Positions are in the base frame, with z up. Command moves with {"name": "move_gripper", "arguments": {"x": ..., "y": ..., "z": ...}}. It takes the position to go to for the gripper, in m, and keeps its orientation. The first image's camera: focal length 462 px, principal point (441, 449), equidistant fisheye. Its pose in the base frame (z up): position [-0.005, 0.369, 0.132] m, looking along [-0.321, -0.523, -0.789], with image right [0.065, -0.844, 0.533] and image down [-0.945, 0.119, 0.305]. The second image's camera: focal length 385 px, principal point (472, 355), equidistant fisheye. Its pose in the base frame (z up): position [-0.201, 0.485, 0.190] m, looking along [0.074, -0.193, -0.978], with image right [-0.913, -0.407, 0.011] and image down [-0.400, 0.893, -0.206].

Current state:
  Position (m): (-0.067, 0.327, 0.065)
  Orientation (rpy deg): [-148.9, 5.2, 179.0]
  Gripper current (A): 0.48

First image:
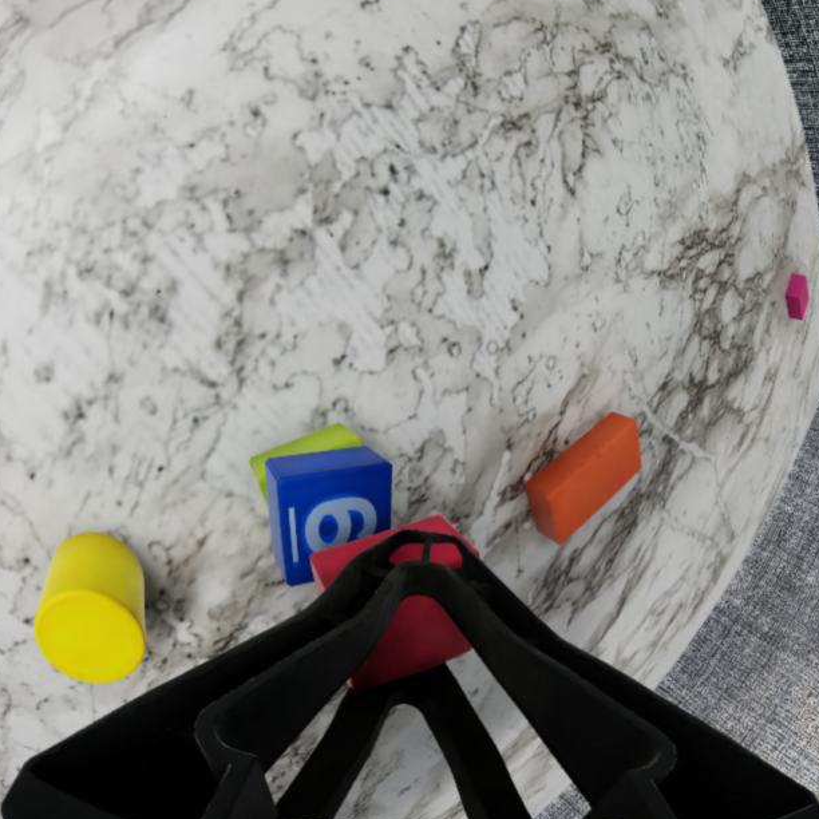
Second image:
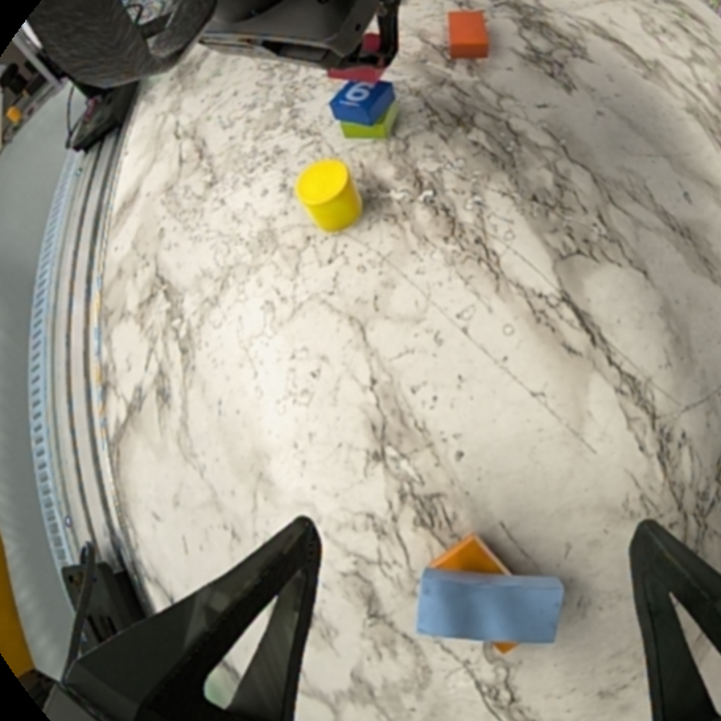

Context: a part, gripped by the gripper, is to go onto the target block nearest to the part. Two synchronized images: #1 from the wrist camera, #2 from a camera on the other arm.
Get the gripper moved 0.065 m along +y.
{"name": "move_gripper", "arguments": {"x": -0.067, "y": 0.392, "z": 0.065}}
